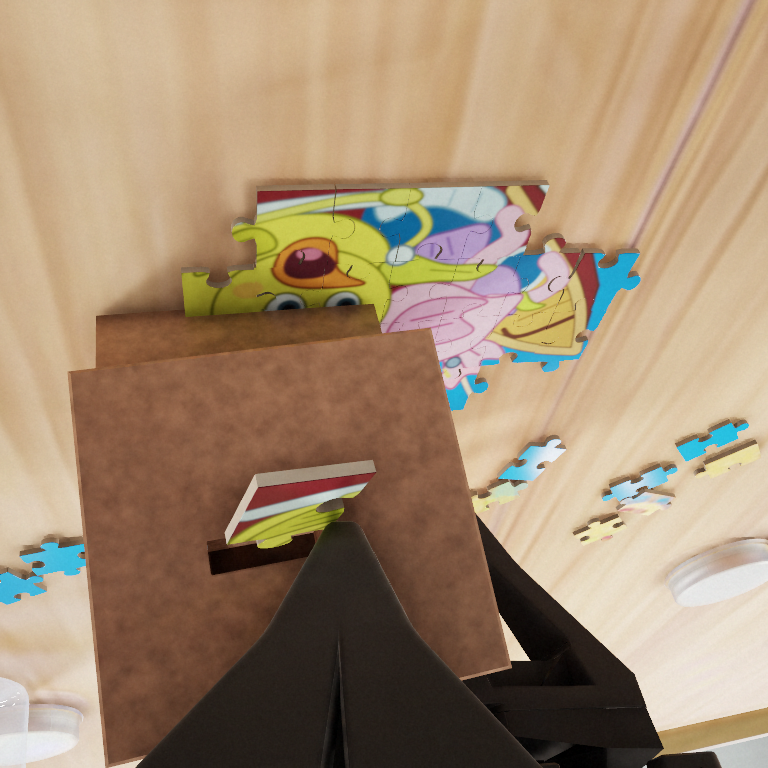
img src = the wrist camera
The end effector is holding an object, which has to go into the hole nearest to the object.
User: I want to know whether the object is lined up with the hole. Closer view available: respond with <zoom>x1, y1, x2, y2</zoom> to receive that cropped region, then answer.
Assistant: <zoom>160, 410, 390, 640</zoom>
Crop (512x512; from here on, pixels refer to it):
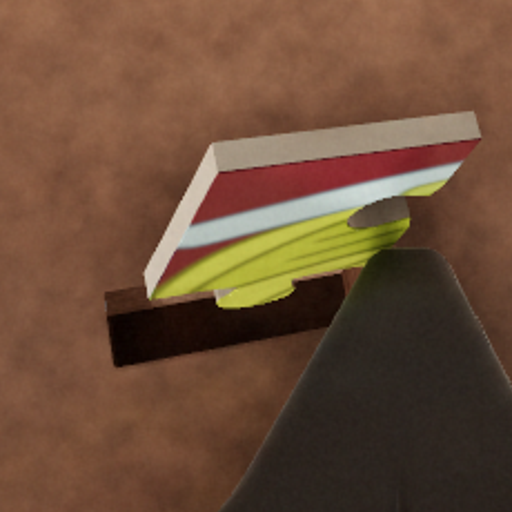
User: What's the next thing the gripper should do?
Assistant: Tilt the object's rear end 9 deg to the left and 12 deg toward the bottom of the picture, pivoting on its leading end. Then slide it straight in.
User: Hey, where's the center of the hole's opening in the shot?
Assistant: (243,305)
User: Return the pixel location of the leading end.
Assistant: (246,293)
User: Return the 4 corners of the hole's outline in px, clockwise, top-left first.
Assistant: (103,292), (366,244), (379,317), (113,368)
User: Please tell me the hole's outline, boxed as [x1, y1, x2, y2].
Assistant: [103, 244, 379, 368]
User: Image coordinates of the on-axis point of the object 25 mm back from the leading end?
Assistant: (350,141)
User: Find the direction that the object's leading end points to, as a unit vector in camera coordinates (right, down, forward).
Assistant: [-0.34, 0.49, 0.80]
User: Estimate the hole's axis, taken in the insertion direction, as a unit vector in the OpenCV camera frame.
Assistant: [-0.20, 0.31, 0.93]
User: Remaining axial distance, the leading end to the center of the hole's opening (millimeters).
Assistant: Hard to tell from nearly end-on: probably 0 to 13 mm. A look from the side would settle it.
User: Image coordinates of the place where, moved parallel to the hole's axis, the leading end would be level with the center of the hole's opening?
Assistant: (239,306)
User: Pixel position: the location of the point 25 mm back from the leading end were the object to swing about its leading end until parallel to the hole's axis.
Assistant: (277,235)
